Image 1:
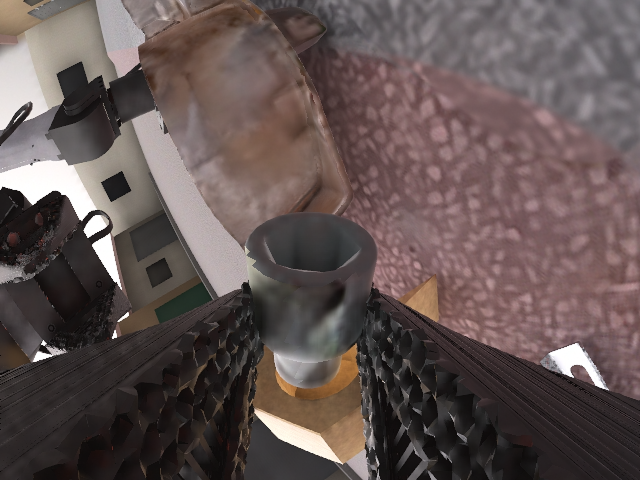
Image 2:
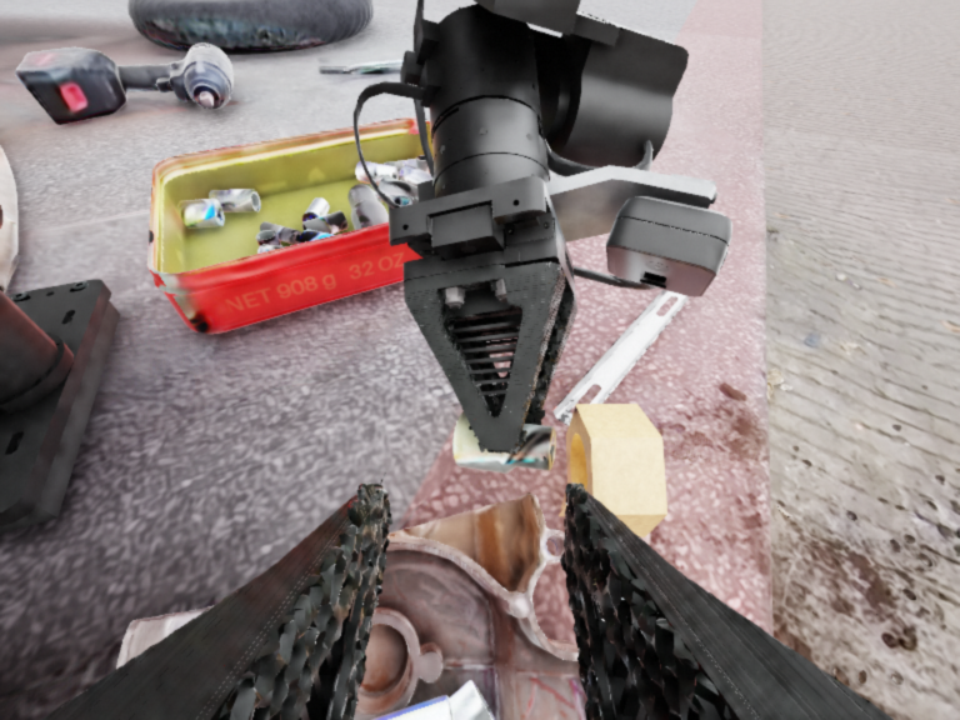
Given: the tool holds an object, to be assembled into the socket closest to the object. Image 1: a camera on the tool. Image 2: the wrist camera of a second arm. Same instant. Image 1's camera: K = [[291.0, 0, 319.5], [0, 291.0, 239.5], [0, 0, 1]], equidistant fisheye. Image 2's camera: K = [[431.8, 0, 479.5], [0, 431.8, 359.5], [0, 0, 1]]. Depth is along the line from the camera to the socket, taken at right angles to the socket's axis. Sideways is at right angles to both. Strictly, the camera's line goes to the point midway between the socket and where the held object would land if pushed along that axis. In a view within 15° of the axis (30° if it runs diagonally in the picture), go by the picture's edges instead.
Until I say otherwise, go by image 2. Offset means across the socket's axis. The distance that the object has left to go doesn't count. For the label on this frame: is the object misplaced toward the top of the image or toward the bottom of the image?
Top
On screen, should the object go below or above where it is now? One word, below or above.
below
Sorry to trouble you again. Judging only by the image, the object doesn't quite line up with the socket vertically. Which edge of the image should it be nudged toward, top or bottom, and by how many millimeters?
Bottom, 9 mm
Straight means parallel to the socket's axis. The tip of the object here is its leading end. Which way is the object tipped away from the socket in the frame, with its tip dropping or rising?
dropping
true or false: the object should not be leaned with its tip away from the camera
false
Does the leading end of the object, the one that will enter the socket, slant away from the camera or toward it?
toward
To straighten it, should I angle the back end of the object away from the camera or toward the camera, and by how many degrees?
Toward the camera, 19 degrees
